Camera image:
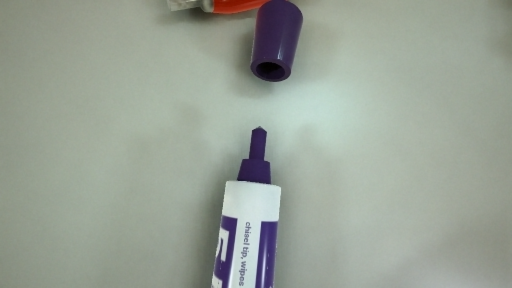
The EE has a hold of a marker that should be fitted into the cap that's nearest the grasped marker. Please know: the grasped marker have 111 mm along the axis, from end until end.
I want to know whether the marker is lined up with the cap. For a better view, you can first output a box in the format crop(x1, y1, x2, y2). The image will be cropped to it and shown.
crop(160, 30, 380, 250)
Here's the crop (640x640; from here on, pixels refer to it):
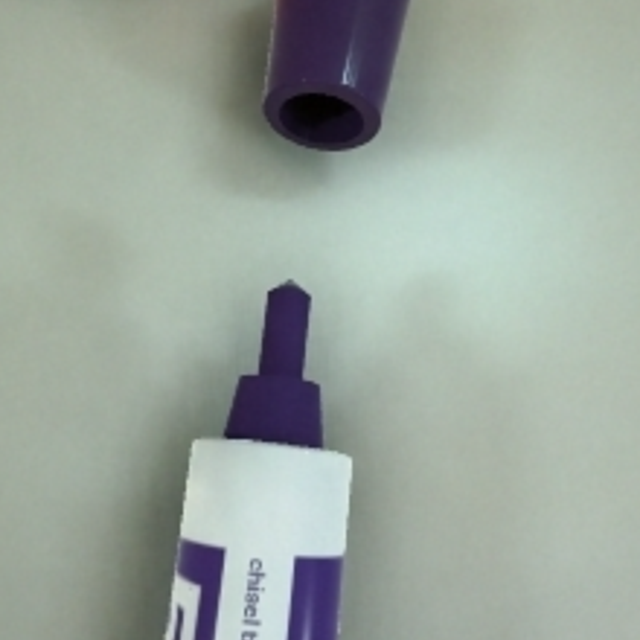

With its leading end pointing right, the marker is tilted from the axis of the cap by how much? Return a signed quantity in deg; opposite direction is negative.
-4

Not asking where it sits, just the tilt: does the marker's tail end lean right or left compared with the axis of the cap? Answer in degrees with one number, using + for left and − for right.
-4

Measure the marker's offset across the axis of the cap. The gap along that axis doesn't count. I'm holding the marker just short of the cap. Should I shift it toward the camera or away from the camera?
I should shift it away from the camera.

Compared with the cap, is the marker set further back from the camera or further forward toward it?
Further forward
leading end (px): [291, 278]
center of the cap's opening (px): [321, 120]
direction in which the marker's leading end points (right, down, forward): [0.11, -0.97, 0.24]
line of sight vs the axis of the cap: 58°
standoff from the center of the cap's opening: 23.6 mm
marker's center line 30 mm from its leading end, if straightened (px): [241, 553]
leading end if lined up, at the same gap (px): [290, 291]
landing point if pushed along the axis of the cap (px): [323, 97]
